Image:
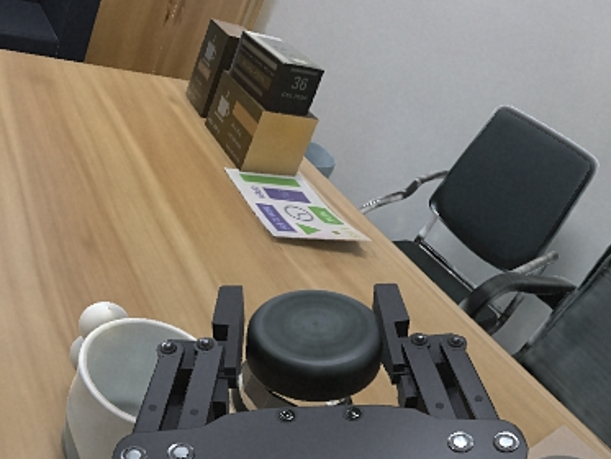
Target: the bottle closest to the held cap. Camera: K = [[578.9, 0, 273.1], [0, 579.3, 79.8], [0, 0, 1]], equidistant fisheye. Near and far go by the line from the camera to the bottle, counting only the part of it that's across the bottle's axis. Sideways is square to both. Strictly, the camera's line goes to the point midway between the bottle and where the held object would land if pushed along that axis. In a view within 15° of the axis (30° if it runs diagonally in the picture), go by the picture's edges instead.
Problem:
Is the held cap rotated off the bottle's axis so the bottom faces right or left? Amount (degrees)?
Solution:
right, 18 deg
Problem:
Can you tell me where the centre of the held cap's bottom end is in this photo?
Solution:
(313, 355)
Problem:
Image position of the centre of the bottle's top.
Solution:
(303, 370)
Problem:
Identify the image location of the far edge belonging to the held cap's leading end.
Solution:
(332, 317)
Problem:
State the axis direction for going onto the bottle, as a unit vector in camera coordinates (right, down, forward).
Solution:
[-0.34, 0.90, 0.26]
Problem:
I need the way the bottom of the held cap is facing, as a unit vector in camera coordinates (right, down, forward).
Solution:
[-0.03, 0.97, 0.25]
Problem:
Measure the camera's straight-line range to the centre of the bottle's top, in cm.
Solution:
19.0 cm
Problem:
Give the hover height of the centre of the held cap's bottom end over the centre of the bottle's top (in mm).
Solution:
9 mm
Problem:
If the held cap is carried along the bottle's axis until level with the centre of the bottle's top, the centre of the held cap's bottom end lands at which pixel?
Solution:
(303, 374)
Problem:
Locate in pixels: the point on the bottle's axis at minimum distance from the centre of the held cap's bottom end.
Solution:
(314, 351)
